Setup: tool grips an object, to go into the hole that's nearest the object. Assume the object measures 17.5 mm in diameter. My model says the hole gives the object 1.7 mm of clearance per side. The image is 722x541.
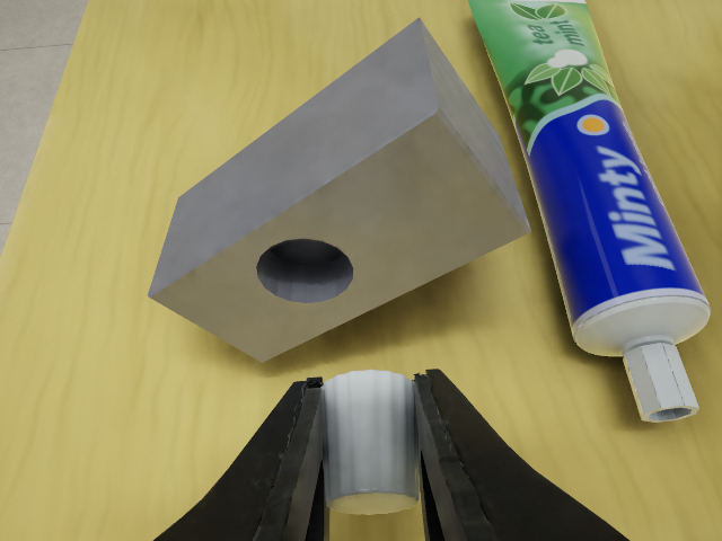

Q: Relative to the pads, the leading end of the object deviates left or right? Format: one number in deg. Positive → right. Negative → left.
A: 0

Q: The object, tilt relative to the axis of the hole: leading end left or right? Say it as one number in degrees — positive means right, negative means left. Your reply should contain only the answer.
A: -1

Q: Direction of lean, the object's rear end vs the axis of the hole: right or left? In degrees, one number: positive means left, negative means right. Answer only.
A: -1

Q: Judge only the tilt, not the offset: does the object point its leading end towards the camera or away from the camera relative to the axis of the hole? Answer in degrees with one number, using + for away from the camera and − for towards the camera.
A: -5

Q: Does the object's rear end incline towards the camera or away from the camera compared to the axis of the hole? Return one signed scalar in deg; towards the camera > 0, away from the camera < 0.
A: -5

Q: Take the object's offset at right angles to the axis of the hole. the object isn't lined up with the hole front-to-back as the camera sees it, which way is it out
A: forward, toward the camera

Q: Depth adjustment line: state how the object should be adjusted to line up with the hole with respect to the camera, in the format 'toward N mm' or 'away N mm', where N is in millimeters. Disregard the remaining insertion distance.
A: away 2 mm

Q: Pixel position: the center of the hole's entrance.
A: (305, 273)

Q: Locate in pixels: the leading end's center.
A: (367, 389)

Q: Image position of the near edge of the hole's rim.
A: (303, 238)

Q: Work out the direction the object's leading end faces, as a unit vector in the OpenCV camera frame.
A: [-0.03, -0.80, 0.60]

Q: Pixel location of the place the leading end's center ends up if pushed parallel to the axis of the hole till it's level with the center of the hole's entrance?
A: (363, 269)

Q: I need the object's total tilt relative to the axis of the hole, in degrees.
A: 5 degrees

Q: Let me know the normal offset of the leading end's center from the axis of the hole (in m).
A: 0.013 m
